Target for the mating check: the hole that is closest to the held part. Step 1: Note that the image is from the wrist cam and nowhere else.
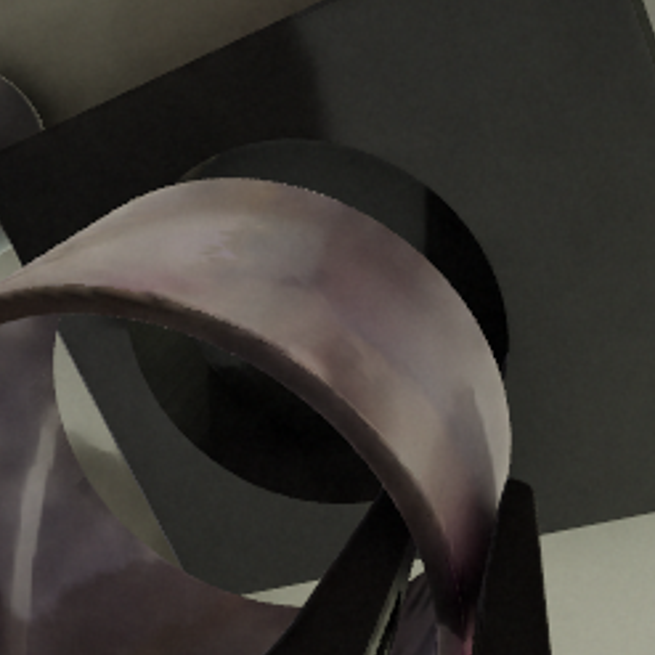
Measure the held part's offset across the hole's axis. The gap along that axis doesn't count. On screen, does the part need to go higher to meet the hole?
No
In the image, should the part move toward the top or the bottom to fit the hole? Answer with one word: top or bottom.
bottom
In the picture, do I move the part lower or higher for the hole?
Move it lower in the picture.
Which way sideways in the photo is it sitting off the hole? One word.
right
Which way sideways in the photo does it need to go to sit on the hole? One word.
left
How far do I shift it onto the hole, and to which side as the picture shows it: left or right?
4.8 mm to the left
